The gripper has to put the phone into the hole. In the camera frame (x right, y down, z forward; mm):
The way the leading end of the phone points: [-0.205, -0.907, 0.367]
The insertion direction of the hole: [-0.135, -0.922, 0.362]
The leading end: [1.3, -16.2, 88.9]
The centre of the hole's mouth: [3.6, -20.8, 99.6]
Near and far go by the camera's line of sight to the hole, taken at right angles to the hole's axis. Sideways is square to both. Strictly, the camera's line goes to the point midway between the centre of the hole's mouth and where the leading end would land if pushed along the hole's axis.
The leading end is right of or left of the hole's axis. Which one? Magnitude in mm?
left, 2.4 mm
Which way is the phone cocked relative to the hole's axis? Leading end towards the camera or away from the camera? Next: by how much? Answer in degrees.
away, 0.1°
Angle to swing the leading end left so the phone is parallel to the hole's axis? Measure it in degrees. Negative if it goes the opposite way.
-4.1
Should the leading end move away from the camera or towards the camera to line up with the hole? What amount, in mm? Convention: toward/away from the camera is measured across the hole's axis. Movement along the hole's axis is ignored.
away, 8.6 mm
